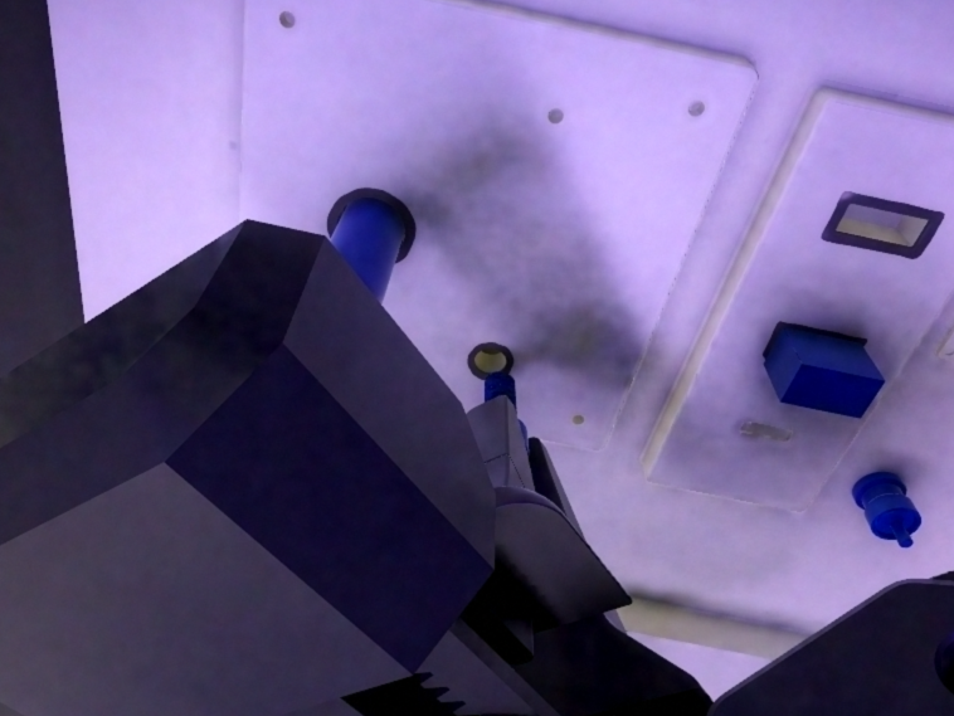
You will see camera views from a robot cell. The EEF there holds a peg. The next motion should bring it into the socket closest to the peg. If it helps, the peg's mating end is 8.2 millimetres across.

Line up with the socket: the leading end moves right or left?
Left
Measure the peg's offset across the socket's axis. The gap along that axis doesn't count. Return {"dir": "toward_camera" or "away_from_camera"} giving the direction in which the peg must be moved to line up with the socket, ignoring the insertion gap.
{"dir": "toward_camera"}
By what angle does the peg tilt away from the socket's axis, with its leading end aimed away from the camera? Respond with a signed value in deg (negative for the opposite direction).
-1
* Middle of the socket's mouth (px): [490, 361]
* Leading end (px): [499, 382]
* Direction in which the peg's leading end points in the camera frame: [0.04, -0.59, 0.80]
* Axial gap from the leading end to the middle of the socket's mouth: 5.4 mm
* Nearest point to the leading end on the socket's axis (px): [489, 373]
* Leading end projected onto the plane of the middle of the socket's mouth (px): [500, 370]
